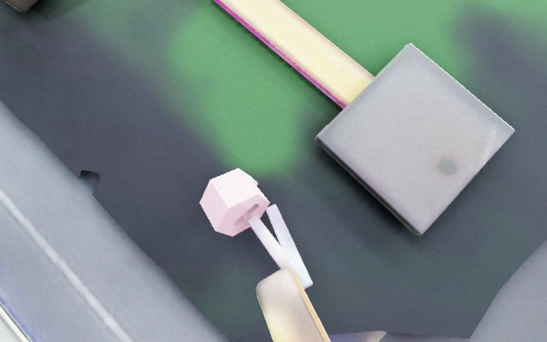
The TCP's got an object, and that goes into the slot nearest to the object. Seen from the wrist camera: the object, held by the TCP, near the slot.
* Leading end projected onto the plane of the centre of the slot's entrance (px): (258, 207)
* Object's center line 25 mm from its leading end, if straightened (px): (290, 251)
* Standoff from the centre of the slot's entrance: 3 mm
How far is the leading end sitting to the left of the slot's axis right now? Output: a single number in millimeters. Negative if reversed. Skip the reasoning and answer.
-8
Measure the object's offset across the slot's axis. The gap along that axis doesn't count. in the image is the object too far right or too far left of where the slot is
too far right
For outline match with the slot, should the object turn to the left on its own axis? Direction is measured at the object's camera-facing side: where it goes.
Yes
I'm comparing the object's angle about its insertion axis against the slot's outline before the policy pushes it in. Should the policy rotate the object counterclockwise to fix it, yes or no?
Yes.
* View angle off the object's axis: 55°
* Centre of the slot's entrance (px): (244, 216)
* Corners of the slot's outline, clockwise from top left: (228, 227), (256, 203), (259, 205), (233, 229)
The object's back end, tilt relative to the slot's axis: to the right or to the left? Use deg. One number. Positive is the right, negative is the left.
-9
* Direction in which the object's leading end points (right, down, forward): [-0.40, -0.61, 0.68]
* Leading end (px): (261, 212)
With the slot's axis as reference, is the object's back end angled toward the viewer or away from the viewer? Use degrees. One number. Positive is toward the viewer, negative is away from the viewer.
9
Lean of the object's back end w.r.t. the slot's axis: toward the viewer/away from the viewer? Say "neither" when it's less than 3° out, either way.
Toward
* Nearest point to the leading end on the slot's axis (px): (247, 221)
